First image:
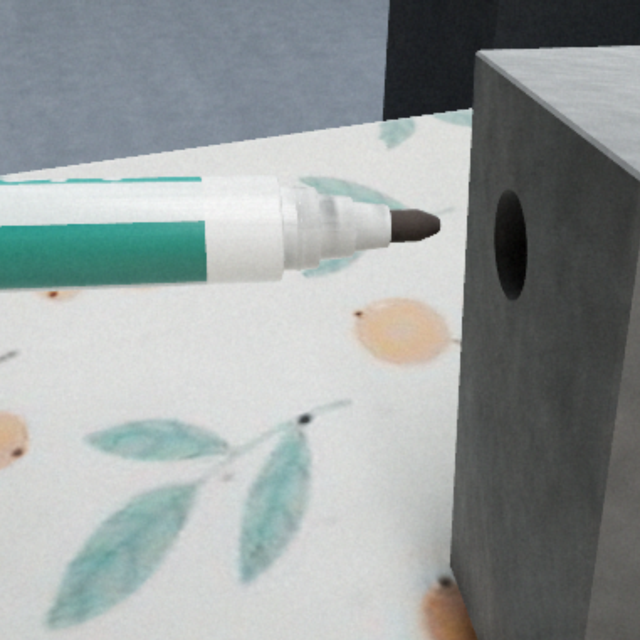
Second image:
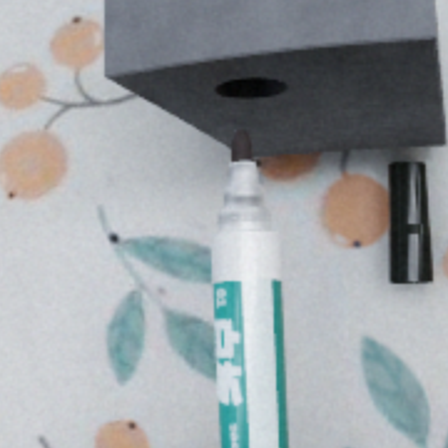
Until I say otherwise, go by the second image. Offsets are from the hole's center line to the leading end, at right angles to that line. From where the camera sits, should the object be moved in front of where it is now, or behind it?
behind
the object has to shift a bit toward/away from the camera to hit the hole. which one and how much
away, 2.8 mm
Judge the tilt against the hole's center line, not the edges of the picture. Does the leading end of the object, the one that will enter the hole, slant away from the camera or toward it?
away
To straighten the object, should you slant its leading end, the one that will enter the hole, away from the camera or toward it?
toward
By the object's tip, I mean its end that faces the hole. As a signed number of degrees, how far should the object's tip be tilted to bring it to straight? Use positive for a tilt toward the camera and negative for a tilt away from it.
+2.1°
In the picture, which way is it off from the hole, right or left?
left
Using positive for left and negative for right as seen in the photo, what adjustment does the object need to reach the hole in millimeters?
-2.9 mm
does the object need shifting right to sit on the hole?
yes
